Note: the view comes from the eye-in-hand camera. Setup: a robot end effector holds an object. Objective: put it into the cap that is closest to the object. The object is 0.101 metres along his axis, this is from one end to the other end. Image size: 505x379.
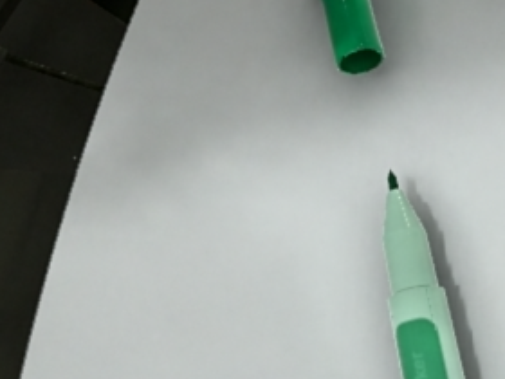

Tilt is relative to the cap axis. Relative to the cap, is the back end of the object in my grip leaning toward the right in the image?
No

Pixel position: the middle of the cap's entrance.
(360, 61)

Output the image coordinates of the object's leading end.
(389, 168)

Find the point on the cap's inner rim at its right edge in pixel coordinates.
(381, 55)

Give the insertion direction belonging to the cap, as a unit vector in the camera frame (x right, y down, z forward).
[-0.21, -0.86, 0.46]

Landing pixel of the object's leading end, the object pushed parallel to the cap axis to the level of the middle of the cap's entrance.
(361, 63)

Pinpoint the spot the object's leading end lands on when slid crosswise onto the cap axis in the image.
(388, 167)
